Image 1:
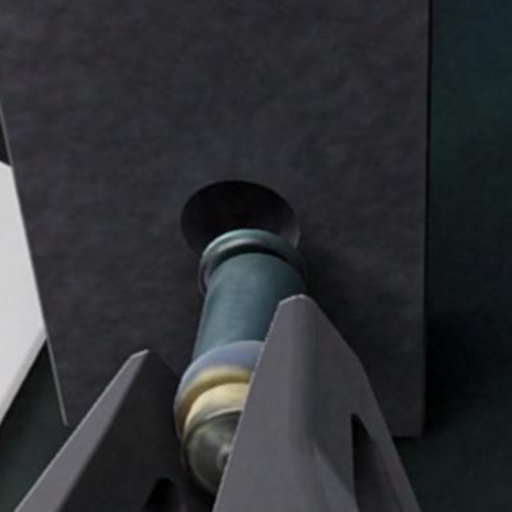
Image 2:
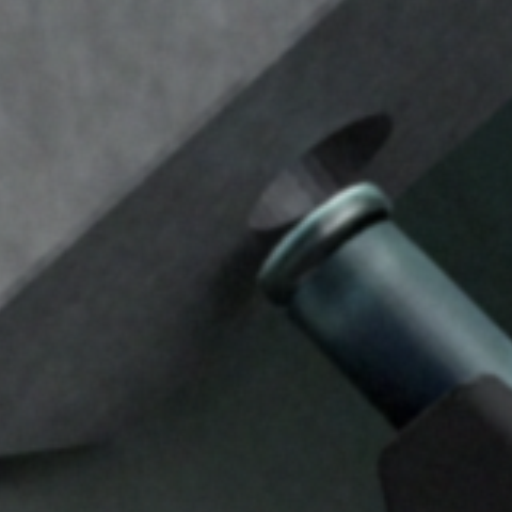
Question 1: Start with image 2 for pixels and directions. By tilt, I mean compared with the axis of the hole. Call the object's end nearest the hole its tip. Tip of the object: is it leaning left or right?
Left.
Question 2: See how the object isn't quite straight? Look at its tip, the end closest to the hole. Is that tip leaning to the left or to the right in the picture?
Left
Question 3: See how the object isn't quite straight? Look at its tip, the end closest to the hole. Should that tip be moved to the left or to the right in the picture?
Right
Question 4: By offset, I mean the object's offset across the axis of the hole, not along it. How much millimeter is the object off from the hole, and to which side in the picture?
4 mm to the left
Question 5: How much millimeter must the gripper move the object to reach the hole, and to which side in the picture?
4 mm to the right
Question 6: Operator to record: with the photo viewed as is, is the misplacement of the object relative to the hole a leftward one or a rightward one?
Leftward
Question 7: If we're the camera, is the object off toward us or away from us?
away from us
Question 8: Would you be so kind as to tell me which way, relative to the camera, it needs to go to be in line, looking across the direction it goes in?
Toward the camera
